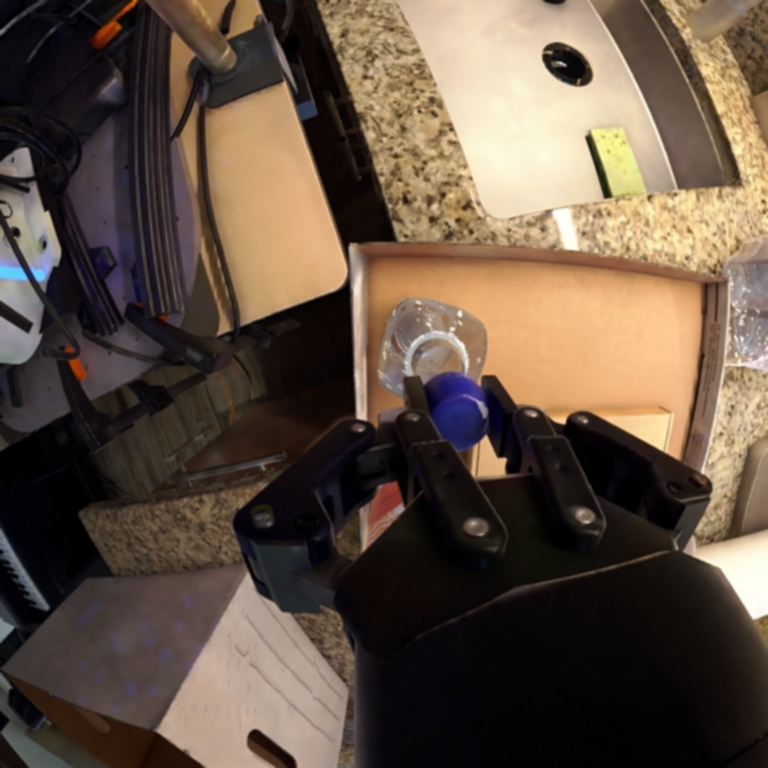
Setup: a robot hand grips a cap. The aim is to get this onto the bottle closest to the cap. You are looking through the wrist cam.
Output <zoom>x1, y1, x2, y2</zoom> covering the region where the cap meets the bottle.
<zoom>350, 300, 530, 480</zoom>
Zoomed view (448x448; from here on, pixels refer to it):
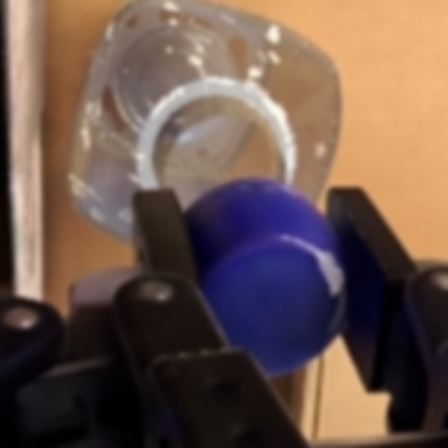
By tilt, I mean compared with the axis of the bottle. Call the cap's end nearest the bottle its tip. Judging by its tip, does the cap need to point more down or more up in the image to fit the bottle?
down
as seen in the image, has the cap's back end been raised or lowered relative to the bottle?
it's been lowered.
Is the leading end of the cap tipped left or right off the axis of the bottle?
Left
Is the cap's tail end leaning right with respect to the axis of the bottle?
Yes
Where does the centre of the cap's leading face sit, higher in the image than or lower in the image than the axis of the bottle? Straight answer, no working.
Lower
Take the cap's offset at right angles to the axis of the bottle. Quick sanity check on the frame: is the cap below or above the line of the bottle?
Below
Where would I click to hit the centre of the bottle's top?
(226,177)
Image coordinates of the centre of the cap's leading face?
(247,248)
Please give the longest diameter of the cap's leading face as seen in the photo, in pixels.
161
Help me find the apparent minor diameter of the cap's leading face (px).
137
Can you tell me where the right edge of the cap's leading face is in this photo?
(325,245)
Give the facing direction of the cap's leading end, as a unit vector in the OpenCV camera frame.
[-0.04, -0.45, 0.89]
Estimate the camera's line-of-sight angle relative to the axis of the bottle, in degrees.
12.9
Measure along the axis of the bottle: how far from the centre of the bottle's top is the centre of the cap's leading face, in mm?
Can't tell exactly when looking along the axis: about 0 to 16 mm. A look from the side would help.
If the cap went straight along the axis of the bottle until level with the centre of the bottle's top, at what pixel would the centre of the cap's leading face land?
(242,237)
